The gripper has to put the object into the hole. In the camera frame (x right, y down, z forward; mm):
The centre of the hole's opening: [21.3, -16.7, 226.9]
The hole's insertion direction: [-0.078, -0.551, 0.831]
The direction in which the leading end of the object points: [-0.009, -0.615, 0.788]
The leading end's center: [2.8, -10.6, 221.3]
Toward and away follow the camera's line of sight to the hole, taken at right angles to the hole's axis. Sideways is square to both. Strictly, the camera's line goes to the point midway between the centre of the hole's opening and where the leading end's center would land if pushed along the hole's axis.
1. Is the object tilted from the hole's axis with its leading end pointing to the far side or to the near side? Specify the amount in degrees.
Near side, 3.4°

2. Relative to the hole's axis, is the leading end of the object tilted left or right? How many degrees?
Right, 4.8°

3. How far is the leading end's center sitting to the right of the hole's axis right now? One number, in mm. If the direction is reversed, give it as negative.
-19.0
